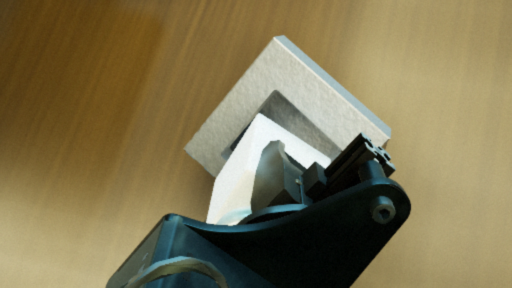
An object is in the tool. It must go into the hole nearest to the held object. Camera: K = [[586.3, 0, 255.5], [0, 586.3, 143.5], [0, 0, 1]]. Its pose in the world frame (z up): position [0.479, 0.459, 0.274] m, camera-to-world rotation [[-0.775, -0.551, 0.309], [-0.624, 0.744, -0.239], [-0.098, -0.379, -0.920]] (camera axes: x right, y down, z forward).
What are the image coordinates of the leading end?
(272, 170)
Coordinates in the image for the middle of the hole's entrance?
(280, 153)
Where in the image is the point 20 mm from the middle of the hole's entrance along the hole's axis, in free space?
(269, 164)
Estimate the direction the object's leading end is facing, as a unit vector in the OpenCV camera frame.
[0.08, -0.30, 0.95]
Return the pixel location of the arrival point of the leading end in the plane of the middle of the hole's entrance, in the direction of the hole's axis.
(274, 167)
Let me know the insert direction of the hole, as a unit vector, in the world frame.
[0.22, -0.53, -0.82]
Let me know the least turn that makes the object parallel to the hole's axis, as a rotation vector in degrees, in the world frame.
[0, 9, -6]
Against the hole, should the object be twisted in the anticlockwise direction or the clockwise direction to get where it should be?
clockwise
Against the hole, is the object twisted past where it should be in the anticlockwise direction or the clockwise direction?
anticlockwise
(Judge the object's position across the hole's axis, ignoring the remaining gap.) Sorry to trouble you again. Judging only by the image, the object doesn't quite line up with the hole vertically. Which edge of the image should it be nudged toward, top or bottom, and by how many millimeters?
Top, 6 mm
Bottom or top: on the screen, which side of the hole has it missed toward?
bottom
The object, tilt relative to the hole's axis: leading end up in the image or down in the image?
Up
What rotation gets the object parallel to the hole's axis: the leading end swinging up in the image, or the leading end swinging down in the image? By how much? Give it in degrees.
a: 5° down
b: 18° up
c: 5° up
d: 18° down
a
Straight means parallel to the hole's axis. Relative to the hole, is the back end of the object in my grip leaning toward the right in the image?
Yes
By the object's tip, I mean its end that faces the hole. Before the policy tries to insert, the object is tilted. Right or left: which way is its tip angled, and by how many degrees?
Left, 9 degrees
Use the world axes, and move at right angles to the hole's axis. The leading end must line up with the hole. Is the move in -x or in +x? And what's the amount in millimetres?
1 mm +x
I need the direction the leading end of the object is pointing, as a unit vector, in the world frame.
[0.40, -0.50, -0.77]
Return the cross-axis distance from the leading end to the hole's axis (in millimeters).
7
